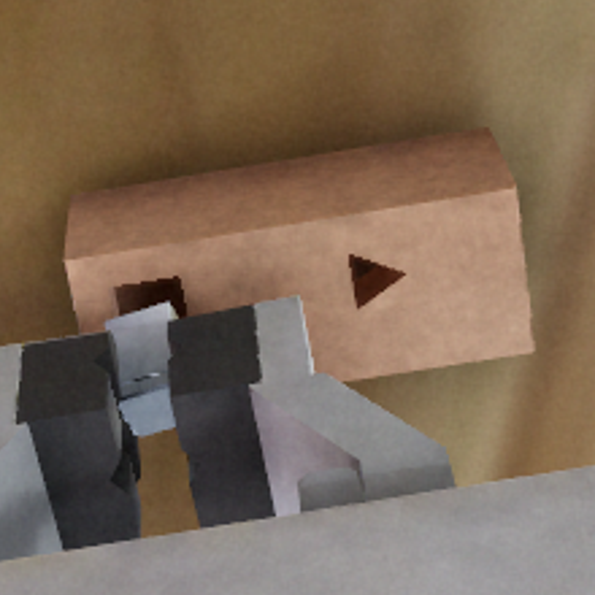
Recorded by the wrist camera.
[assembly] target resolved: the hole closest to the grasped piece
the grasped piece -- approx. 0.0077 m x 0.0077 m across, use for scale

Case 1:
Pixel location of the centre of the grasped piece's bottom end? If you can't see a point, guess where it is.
(149, 330)

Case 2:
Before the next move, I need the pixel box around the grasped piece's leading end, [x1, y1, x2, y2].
[104, 300, 193, 360]

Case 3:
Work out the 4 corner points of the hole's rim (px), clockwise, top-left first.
(107, 287), (179, 276), (192, 341), (120, 352)

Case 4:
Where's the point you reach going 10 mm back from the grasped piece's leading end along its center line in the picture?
(155, 401)

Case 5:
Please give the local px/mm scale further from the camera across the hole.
7.9

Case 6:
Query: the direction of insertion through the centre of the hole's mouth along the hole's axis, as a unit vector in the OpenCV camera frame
[0.01, -0.37, 0.93]

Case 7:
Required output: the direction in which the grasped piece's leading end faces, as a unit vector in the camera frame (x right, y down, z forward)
[-0.07, -0.71, 0.71]

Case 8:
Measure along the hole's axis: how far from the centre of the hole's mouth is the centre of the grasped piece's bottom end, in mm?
4.0 mm

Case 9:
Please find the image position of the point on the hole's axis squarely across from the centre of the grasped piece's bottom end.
(149, 330)

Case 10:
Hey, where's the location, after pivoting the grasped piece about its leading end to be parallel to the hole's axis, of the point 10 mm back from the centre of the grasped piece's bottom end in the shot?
(148, 373)

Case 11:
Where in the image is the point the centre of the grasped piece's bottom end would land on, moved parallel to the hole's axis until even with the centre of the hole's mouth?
(149, 314)

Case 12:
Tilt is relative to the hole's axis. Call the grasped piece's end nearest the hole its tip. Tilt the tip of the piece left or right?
Right

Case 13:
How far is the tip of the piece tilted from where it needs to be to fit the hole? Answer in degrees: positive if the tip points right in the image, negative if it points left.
-4°

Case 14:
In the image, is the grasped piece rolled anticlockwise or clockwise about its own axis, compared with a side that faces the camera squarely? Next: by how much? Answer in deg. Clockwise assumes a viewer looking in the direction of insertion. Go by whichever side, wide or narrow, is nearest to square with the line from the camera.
anticlockwise, 18°

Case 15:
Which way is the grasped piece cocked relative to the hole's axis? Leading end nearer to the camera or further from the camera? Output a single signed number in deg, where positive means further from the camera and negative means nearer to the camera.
-23

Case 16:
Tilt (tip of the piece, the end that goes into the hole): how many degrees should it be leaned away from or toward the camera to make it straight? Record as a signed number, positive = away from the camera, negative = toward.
23°

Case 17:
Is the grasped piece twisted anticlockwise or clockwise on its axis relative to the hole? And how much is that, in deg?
anticlockwise, 12°

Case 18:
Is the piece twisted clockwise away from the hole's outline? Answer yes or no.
No

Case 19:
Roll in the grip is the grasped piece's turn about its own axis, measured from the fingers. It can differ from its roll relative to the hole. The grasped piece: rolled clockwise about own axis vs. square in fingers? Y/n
no
